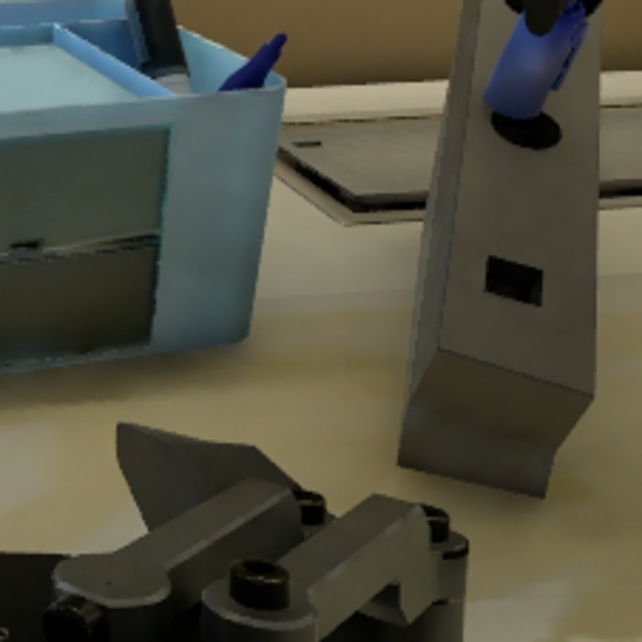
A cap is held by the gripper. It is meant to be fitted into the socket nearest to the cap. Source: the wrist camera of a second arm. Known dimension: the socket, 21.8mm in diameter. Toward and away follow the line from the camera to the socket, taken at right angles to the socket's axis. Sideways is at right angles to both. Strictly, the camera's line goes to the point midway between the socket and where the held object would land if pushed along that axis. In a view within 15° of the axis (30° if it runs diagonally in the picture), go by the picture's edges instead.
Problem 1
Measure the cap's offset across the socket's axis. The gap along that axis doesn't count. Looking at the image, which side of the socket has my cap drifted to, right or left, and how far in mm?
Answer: Left, 7.1 mm

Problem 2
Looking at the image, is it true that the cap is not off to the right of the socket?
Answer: Yes

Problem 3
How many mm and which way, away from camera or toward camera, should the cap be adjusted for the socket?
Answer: 6.4 mm toward the camera.

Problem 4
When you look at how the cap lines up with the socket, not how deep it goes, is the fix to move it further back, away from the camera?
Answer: No

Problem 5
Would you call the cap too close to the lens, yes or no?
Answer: No
